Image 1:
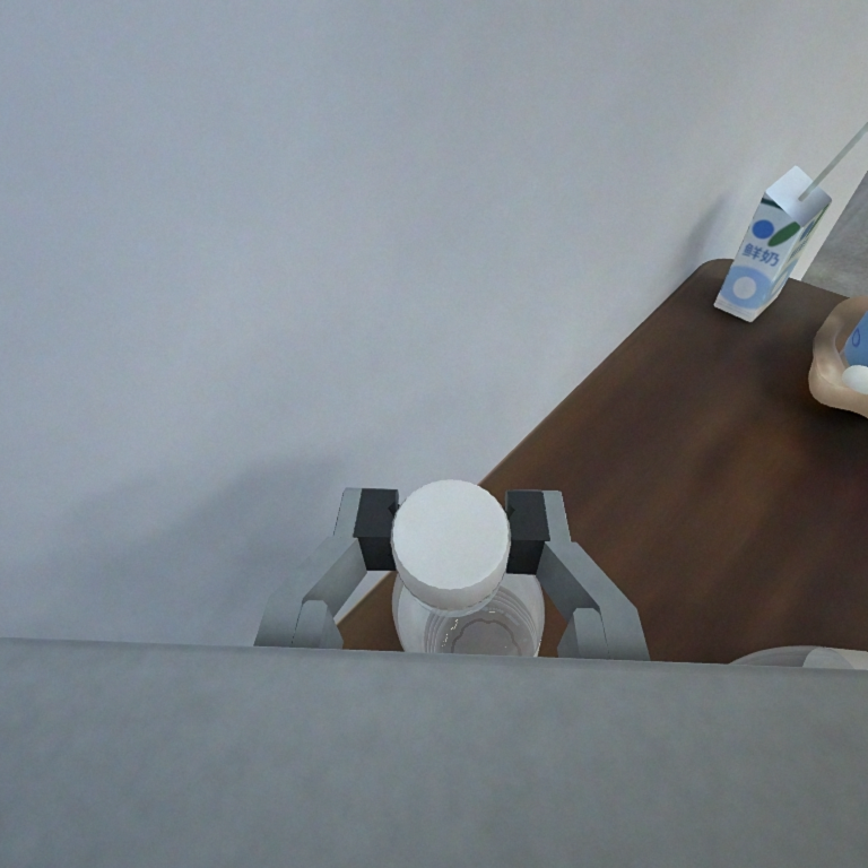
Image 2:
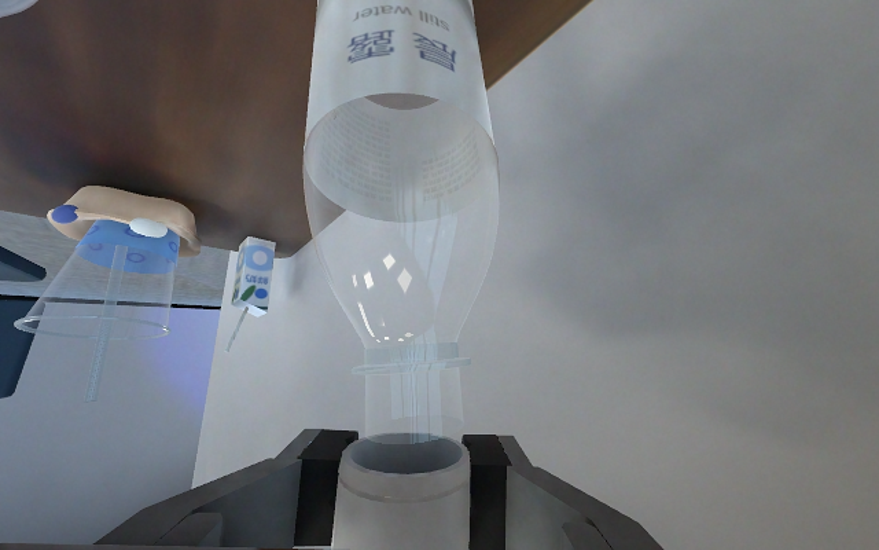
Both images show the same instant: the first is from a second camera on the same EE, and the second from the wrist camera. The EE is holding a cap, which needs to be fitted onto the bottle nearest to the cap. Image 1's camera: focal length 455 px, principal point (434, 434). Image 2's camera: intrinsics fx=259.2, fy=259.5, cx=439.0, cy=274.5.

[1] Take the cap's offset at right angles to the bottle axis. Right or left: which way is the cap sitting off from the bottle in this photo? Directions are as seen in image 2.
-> left
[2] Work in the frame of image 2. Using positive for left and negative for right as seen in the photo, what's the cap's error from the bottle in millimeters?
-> +2.3 mm
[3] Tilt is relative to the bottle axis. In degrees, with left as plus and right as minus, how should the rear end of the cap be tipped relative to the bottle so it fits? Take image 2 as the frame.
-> -6°
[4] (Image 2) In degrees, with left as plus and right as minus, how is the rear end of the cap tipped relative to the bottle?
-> +6°
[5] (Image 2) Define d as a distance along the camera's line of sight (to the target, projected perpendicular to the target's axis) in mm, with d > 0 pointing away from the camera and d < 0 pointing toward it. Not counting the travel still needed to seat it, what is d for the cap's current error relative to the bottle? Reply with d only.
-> -3.9
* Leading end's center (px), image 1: (451, 554)
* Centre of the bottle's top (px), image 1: (452, 561)
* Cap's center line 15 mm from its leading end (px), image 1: (450, 535)
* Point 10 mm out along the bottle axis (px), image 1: (448, 550)
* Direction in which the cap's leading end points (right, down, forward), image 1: [0.05, 0.56, 0.83]
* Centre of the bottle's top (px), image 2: (413, 369)
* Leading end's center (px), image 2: (407, 449)
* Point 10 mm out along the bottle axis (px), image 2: (414, 408)
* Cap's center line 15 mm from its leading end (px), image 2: (402, 524)
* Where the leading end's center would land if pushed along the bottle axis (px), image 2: (404, 371)
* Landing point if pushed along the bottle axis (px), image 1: (458, 574)
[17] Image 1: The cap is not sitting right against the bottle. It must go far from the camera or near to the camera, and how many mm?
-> Far from the camera, by 4.5 mm.
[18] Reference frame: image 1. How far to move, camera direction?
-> 4.5 mm away from the camera.
